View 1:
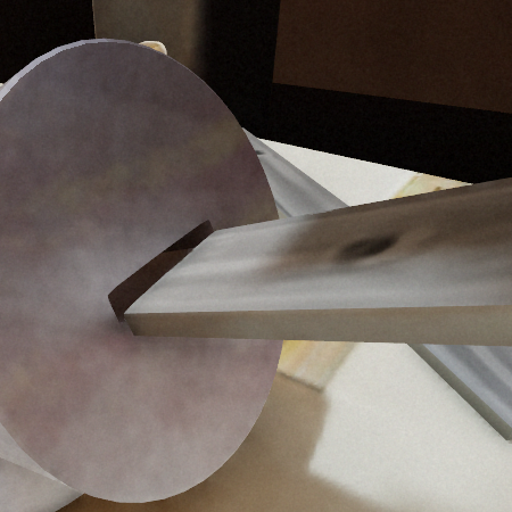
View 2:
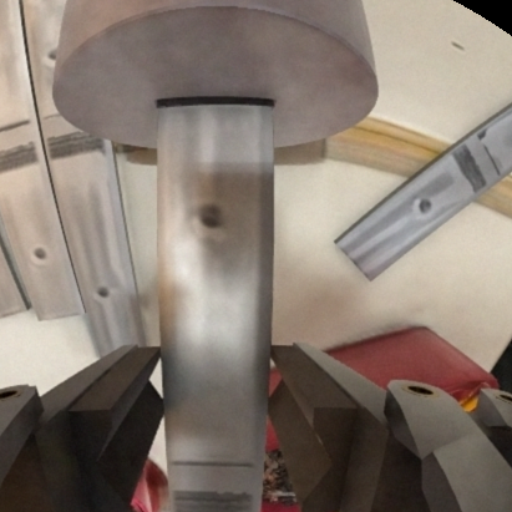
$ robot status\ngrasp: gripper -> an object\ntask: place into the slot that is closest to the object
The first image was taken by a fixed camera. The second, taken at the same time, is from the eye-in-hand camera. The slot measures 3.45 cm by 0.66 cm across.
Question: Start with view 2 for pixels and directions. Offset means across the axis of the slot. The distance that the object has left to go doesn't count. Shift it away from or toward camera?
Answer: Toward
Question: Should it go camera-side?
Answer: Yes.
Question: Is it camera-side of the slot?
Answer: No.
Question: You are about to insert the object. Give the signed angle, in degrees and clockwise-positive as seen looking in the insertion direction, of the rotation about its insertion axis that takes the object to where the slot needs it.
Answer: +3°
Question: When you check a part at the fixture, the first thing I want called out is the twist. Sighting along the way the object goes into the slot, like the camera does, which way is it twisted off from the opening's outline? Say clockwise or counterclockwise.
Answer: counterclockwise
